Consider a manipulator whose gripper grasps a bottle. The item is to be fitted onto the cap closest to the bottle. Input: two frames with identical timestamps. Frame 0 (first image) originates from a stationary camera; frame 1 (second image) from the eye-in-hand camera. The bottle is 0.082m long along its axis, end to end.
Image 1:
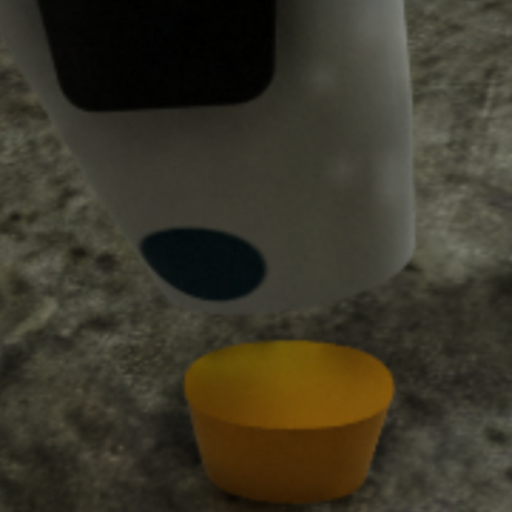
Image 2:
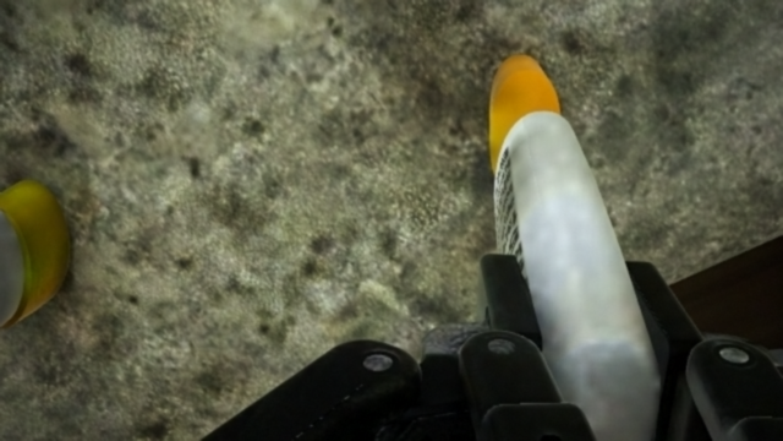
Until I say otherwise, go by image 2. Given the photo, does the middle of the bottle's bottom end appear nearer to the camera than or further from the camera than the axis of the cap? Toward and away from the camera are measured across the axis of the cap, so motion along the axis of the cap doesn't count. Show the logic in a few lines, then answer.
Image 2: leading end at (535, 182), cap at (525, 137)
Image 1: leading end at (277, 259), cap at (284, 383)
Let g be the gap along the axis, d the offset away from image 2's camera, and s the offset to the right in image 2
s ≈ -0.1 mm
In image 2 it looks 11.3 mm out along the axis: 0.27 g + 0.96 d = 11.3
In image 1 it looks 19.4 mm out along the axis: 0.55 g - 0.27 d - 0.79 s = 19.4
Solving: g = 35.9 mm, d = 1.7 mm
Answer: Further
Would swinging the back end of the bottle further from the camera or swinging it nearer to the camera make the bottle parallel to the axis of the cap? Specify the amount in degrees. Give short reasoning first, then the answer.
If it were straight, the bottle would be seen about 19° from end-on
It's seen about 31° from end-on
Its back end leans 31 - 19 = 12° further from the camera, so its leading end points nearer to the camera
Answer: 12° nearer
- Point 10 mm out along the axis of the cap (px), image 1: (285, 353)
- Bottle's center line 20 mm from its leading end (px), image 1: (245, 169)
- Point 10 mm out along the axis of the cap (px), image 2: (527, 147)
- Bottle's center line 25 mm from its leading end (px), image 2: (548, 239)
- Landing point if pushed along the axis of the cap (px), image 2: (526, 142)
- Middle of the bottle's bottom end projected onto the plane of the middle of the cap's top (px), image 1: (276, 384)
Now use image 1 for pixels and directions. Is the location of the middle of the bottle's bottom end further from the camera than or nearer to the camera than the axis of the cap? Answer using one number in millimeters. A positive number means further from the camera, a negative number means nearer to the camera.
-0.4
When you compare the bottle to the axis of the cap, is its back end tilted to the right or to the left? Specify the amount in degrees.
12° left
